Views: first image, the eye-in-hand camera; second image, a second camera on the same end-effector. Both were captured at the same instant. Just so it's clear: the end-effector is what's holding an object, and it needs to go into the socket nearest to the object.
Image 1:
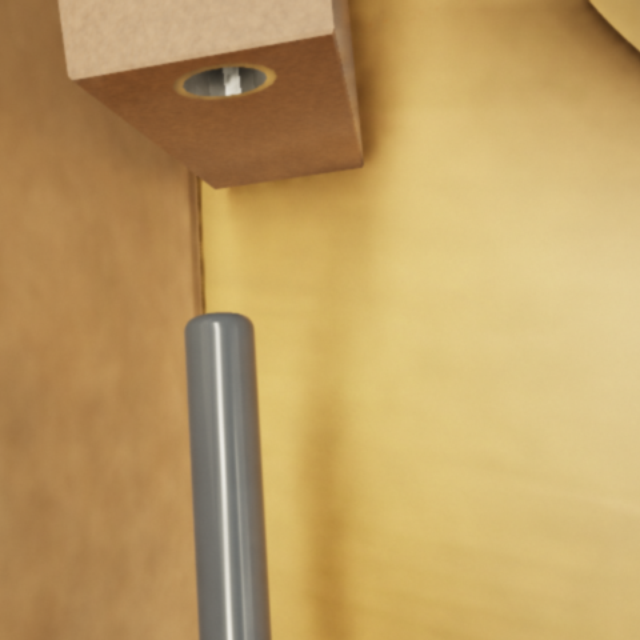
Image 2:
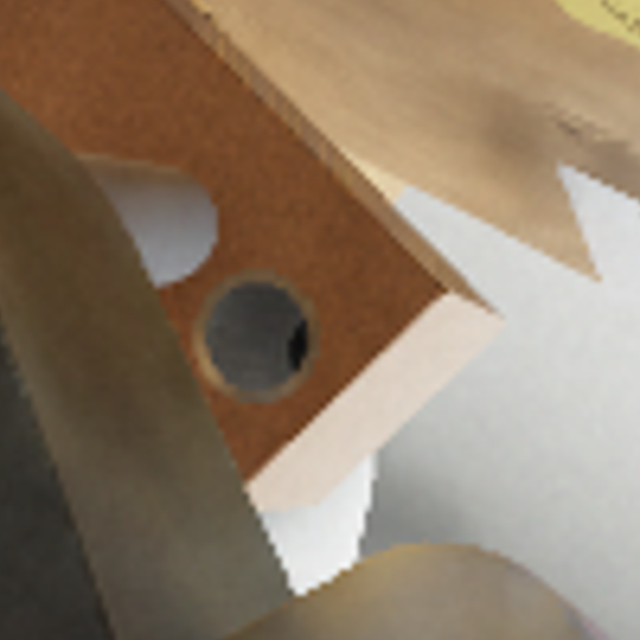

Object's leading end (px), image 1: (218, 318)
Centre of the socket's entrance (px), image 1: (224, 82)
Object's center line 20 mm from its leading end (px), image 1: (225, 446)
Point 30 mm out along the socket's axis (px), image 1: (248, 294)
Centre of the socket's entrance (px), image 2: (256, 336)
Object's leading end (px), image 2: (162, 223)
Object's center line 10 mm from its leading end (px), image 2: (141, 224)
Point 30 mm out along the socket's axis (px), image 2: (164, 315)
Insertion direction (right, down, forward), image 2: [0.38, 0.23, 0.90]
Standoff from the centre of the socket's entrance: 32.6 mm
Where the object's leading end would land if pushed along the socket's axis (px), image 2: (261, 261)
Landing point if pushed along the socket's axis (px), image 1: (193, 100)
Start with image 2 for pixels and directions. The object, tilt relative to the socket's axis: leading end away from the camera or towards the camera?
Away
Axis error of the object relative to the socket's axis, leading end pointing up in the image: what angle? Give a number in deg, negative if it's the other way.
5
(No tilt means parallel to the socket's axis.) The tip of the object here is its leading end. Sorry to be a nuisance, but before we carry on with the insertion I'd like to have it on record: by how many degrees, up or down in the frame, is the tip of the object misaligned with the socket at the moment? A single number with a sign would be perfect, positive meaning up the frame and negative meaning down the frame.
+5°
